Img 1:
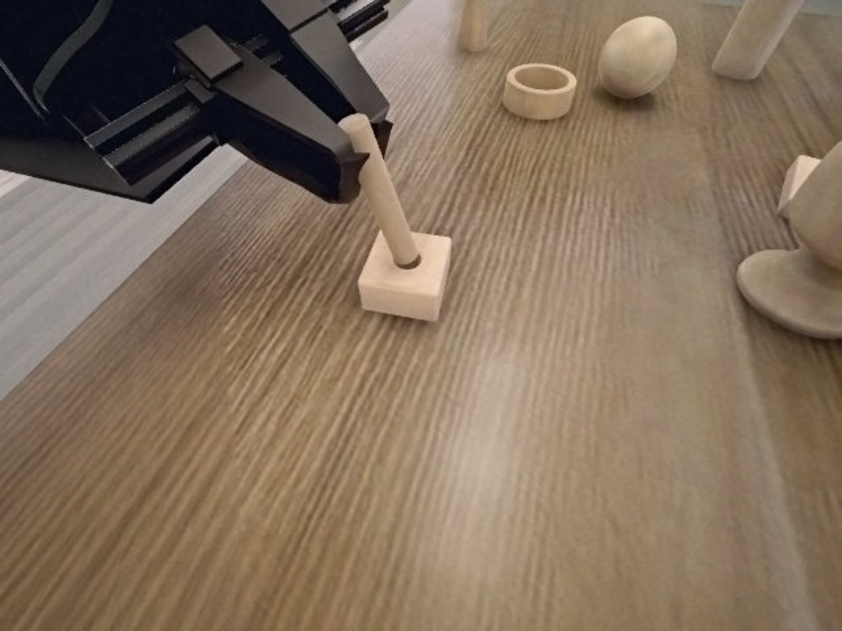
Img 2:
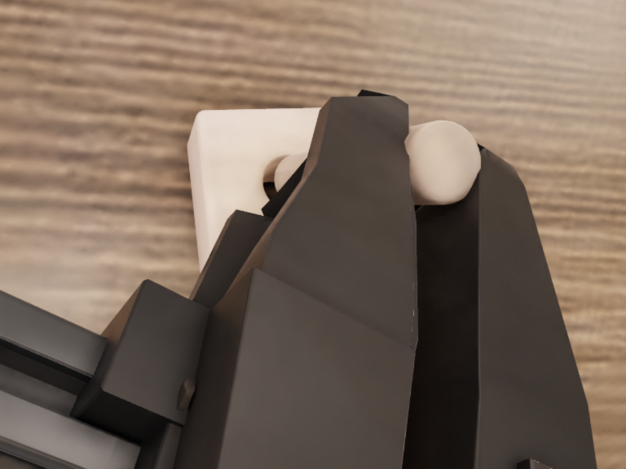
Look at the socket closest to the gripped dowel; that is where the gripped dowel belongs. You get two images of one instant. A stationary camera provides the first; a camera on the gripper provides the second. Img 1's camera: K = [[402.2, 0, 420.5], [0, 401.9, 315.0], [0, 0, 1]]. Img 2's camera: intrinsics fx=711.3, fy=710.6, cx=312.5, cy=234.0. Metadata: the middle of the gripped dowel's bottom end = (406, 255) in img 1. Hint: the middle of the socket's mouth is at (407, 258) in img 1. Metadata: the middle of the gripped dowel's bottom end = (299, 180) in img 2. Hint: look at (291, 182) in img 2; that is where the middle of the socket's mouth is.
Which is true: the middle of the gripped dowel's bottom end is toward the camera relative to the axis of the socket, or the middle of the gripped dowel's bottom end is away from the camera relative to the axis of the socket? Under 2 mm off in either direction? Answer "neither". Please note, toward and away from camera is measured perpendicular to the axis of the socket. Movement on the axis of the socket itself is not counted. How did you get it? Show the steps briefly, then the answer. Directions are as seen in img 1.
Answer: Img 1: lower end at (406, 255), socket at (407, 258)
Img 2: lower end at (299, 180), socket at (291, 182)
Let g be the gap along the axis, d the offset away from img 1's camera, and s the offset to the right in img 1
s ≈ -0.5 mm
In img 1 it looks 1.0 mm out along the axis: 0.71 g + 0.7 d = 1.0
In img 2 it looks 1.1 mm out along the axis: 0.39 g - 0.79 d + 0.47 s = 1.1
Solving: g = 2.1 mm, d = -0.7 mm
=> neither
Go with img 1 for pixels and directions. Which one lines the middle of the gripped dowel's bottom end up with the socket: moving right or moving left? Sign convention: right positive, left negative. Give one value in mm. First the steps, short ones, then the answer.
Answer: Lower end at (406, 255), socket at (407, 258)
Gap along the axis ≈ 2.1 mm
Pushed straight in, it lands at (406, 260)
Its miss has a component of 1.3 px left
Scale that way ≈ 2.76 px/mm
Offset = 1.3 / 2.76 = 0.5 mm
=> 0.5
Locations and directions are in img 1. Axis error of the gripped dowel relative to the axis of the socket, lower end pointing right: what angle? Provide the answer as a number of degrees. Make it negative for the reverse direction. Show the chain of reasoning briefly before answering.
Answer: Lower end at (406, 255)
30 mm back along its center line: (378, 184)
If it were straight, that would be at (403, 182)
The difference has a component of 25.3 px left
At about 3.34 px/mm, that's 25.3 / 3.34 = 7.6 mm
Its top leans asin(7.6 / 30) = 15° that way, so its lower end points right
=> 15
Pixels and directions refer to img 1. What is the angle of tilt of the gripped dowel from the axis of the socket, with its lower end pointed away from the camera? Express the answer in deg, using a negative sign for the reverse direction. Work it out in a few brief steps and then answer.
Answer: If it were straight, the gripped dowel would be seen about 46° from end-on
It's seen about 49° from end-on
Its top leans 49 - 46 = 3° away from the camera, so its lower end points toward the camera
=> -3
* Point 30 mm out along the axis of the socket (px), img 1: (405, 187)
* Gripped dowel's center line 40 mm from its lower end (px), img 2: (404, 162)
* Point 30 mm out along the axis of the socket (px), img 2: (346, 115)
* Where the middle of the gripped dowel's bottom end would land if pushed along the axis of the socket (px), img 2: (296, 183)
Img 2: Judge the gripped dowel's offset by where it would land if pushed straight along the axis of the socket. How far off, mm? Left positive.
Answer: -0.8 mm
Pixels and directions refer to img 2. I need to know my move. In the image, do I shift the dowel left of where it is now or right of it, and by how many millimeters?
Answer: Left of it, 0.8 mm
